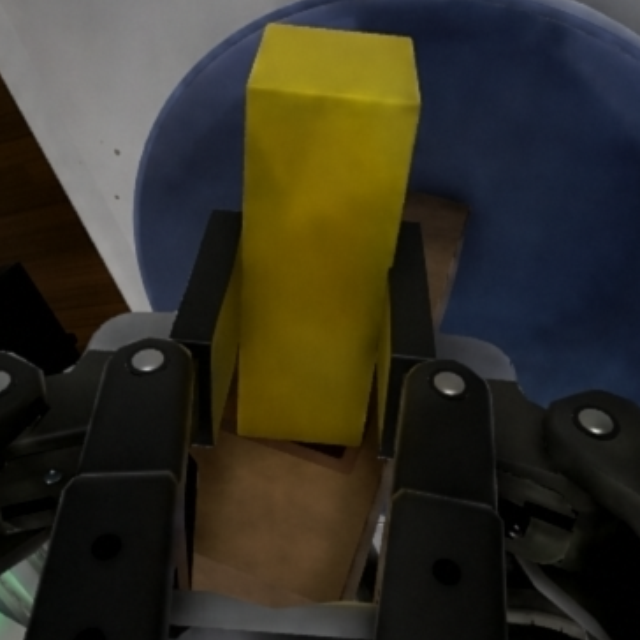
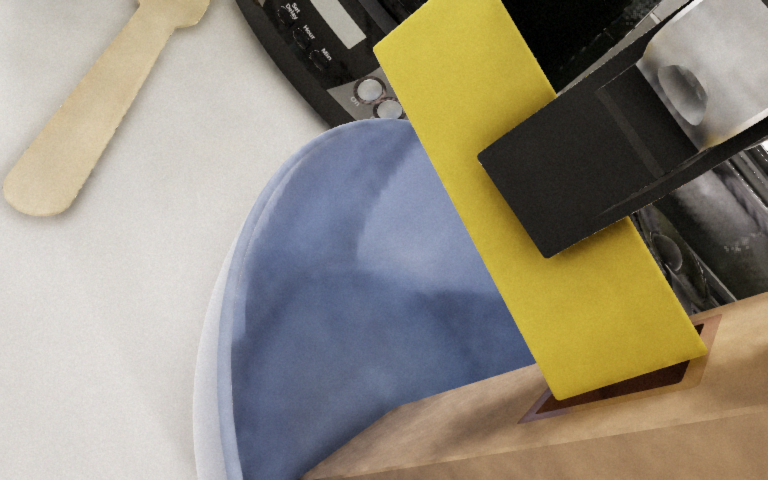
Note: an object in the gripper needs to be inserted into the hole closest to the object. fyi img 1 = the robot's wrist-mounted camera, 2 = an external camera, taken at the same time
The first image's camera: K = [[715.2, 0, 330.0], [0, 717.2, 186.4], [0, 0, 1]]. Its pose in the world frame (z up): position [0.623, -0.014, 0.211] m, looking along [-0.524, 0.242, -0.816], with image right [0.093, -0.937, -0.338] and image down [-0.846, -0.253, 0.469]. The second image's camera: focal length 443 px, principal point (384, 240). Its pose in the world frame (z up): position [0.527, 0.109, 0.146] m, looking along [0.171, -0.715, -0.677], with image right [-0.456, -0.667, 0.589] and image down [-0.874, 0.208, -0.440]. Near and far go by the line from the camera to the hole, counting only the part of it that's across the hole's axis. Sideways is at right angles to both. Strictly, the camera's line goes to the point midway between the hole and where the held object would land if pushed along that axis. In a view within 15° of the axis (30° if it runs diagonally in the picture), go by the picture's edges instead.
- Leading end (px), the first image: (303, 393)
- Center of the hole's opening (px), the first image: (302, 391)
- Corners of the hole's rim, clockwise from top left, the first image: (270, 333), (377, 368), (341, 460), (219, 416)
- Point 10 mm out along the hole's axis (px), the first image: (306, 359)
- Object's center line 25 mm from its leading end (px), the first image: (311, 310)
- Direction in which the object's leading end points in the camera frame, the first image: [-0.09, 0.83, 0.55]
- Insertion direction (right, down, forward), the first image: [-0.09, 0.85, 0.52]
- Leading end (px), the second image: (625, 357)
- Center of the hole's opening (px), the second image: (620, 368)
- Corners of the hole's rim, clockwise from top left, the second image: (581, 359), (705, 322), (681, 382), (534, 414)
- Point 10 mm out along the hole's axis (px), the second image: (593, 323)
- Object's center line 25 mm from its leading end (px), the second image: (563, 245)
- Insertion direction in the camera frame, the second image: [0.46, 0.87, -0.17]
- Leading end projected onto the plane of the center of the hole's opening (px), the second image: (629, 364)
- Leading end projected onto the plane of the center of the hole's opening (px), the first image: (302, 397)

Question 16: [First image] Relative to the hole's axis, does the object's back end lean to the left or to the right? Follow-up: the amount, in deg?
0°

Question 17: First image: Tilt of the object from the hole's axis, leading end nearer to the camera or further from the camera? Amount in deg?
2° further

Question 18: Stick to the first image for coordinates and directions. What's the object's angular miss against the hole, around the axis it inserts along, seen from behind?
17 degrees counterclockwise

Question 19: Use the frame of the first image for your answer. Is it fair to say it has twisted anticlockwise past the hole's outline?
Yes

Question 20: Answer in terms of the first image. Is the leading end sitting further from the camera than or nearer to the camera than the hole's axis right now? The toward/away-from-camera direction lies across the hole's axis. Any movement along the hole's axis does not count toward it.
Nearer

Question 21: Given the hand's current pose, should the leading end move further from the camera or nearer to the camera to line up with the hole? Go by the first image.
Further
